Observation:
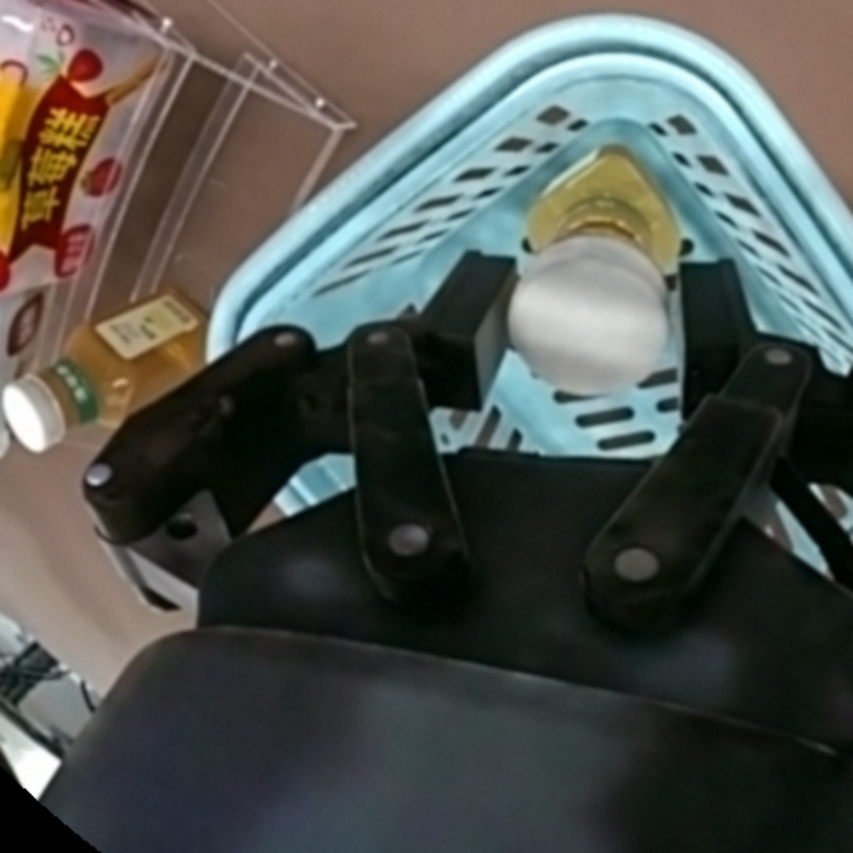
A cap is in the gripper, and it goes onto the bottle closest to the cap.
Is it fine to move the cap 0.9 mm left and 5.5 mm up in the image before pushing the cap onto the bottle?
Not yet. That move goes the wrong way. Tilt the cap's tail end 3 degrees right and 9 degrees up in the image, pivoting on its leading end. Shift the cap 0.9 mm left and 5.5 mm down in the image. Then guide it straight on.
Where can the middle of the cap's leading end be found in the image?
(594,300)
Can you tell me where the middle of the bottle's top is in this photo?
(598,273)
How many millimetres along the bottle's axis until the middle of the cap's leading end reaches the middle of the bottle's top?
Can't tell exactly when looking along the axis: probably 32 to 55 mm. A side view would help.
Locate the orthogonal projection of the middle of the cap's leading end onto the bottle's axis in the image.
(591,320)
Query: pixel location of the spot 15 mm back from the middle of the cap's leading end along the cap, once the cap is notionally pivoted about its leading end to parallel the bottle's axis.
(591,319)
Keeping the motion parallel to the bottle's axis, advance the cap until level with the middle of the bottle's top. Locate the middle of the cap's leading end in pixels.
(600,257)
